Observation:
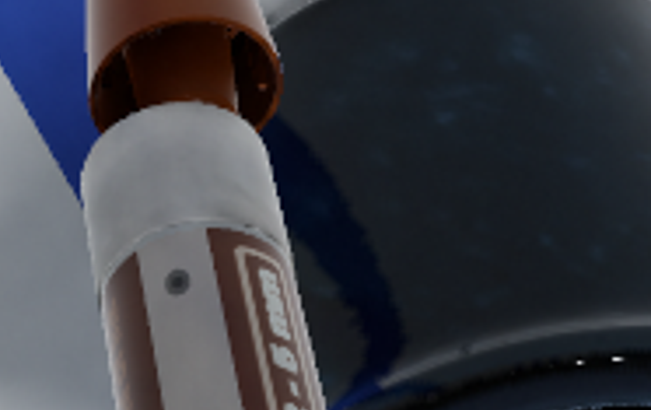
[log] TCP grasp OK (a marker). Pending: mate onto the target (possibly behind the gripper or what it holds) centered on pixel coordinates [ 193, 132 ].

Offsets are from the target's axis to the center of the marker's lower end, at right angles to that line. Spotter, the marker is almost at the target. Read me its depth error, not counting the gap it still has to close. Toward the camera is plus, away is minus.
-4.2 mm

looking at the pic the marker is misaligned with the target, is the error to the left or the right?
to the left

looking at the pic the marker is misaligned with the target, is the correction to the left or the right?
to the right
